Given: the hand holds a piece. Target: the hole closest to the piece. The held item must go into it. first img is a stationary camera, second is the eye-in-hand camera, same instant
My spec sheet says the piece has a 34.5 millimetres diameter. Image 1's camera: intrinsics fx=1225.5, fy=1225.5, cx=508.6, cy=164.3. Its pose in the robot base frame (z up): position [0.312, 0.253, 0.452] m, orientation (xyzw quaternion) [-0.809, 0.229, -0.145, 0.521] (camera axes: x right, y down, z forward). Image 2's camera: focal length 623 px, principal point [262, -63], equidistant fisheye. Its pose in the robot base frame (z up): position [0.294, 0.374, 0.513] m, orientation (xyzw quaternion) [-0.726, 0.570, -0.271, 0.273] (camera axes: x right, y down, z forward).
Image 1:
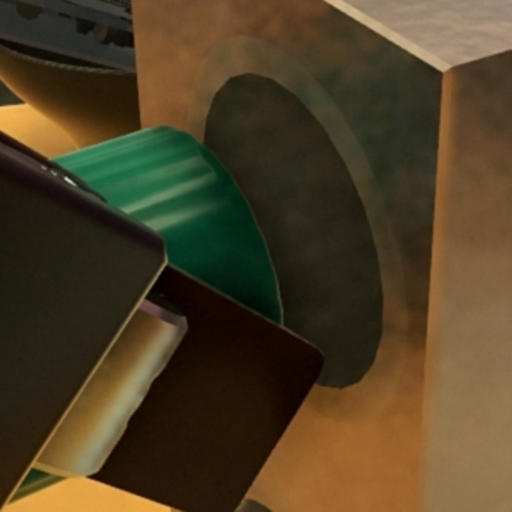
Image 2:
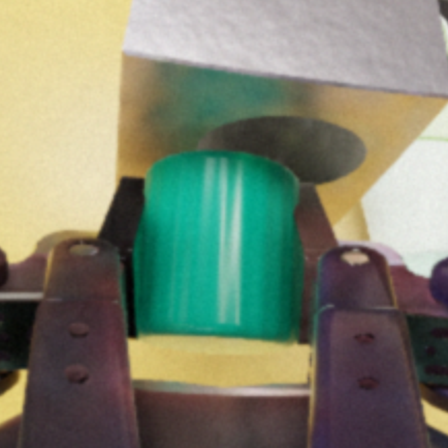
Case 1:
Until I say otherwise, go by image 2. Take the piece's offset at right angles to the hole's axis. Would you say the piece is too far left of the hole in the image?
Yes
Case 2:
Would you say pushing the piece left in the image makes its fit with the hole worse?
Yes
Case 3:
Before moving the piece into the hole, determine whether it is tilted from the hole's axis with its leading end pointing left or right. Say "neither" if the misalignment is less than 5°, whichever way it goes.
neither
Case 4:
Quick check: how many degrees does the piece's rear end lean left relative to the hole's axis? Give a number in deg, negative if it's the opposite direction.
-1
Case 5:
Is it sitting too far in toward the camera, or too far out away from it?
Too far out away from it
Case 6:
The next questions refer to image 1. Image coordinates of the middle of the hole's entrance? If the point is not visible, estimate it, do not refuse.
[285, 233]
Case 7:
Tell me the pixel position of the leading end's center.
[211, 259]
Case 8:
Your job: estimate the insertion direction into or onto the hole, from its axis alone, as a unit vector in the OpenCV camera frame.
[0.75, -0.28, 0.60]
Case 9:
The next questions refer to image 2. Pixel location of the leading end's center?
[222, 179]
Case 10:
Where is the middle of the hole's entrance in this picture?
[281, 156]
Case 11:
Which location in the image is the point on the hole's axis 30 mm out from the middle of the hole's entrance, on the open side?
[279, 288]
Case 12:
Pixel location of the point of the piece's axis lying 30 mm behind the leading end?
[215, 308]
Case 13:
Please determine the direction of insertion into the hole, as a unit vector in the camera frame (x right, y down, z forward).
[0.03, -0.70, 0.71]
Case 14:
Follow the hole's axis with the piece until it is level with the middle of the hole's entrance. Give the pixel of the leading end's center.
[223, 166]
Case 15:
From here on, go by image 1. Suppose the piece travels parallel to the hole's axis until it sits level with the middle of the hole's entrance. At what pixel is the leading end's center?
[235, 250]
